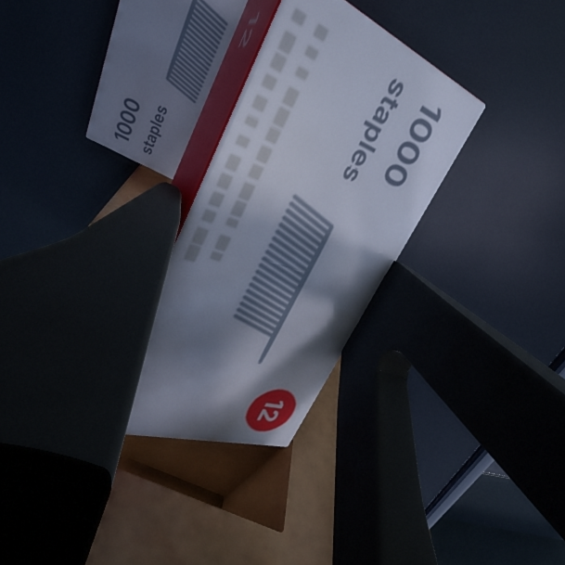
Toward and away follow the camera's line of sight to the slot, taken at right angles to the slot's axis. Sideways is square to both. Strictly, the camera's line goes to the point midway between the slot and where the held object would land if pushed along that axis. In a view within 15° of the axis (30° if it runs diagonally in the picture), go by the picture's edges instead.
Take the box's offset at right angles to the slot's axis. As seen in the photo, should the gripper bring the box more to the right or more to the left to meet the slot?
It should bring it more to the right.

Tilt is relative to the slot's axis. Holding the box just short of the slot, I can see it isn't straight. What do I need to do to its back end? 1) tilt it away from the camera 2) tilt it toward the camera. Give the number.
2

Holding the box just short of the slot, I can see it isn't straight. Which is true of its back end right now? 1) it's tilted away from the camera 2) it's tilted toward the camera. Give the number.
1

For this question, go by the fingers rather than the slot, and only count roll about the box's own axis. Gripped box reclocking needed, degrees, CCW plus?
-13°

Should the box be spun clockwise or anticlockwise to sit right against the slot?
clockwise

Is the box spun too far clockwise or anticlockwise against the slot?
anticlockwise

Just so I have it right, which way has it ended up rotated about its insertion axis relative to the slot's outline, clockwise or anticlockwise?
Anticlockwise
